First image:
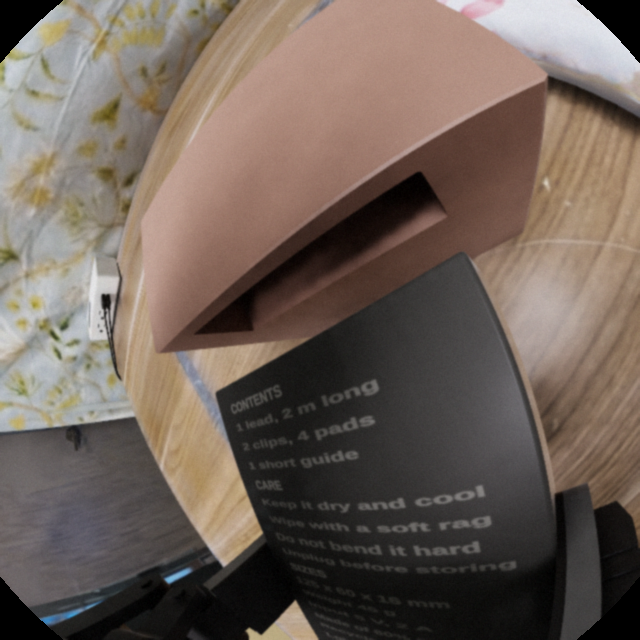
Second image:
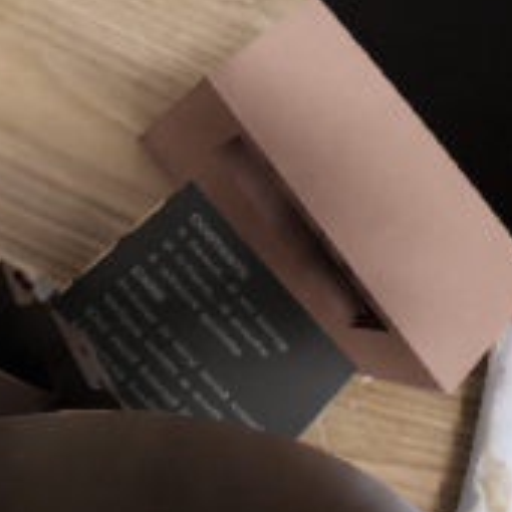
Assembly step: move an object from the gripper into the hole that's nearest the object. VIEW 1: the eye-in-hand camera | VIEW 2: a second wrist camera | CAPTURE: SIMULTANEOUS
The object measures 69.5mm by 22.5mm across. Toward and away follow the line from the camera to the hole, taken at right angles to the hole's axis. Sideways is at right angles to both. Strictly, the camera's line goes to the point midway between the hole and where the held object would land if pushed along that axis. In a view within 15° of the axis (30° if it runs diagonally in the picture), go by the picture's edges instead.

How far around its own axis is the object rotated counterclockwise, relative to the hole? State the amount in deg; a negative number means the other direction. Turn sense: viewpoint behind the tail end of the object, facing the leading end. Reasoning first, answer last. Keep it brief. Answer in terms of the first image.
Across its leading end, its midline runs from [246, 386] to [476, 263]
Matched to the hole, that would run from [240, 387] to [477, 266]
So it's rolled about 3° counterclockwise
Final answer: 3
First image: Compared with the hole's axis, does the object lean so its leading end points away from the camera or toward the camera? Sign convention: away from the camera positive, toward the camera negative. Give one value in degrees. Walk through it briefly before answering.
If it were straight, the object would be seen about 83° from end-on
It's seen about 79° from end-on
Its tail end leans 83 - 79 = 4° toward the camera, so its leading end points away from the camera
Final answer: 4
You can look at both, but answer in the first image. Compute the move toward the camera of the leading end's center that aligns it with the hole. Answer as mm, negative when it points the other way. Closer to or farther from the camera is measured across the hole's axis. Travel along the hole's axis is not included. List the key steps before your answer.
The first image: leading end at [328, 344], hole at [304, 278]
The second image: leading end at [262, 281], hole at [299, 240]
Let g be the gap along the axis, d the offset away from the first image's camera, and s the offset to the right in the first image
s ≈ -0.1 mm
In the first image it looks 15.1 mm out along the axis: 0.93 g + 0.36 d = 15.1
In the second image it looks 1.6 mm across the axis (down is positive): -0.75 d + 0.66 s = 1.6
Solving: g = 17.1 mm, d = -2.2 mm
Final answer: -2.2
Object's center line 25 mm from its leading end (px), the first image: [366, 453]
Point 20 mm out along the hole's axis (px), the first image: [333, 357]
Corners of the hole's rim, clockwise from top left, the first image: [192, 334], [420, 170], [448, 216], [253, 330]
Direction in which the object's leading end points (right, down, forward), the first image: [-0.32, -0.91, 0.28]
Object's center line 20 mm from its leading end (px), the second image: [213, 330]
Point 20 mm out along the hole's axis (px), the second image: [249, 285]
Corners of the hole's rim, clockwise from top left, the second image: [211, 149], [239, 134], [389, 331], [348, 327]
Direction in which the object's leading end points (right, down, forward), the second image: [0.67, -0.58, 0.46]
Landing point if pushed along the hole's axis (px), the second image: [304, 242]
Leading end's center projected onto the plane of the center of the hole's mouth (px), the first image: [303, 275]
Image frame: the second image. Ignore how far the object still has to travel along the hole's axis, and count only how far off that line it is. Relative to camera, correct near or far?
Far
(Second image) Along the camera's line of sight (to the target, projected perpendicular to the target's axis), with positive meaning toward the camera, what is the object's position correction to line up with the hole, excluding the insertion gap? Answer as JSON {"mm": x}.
{"mm": -1.5}
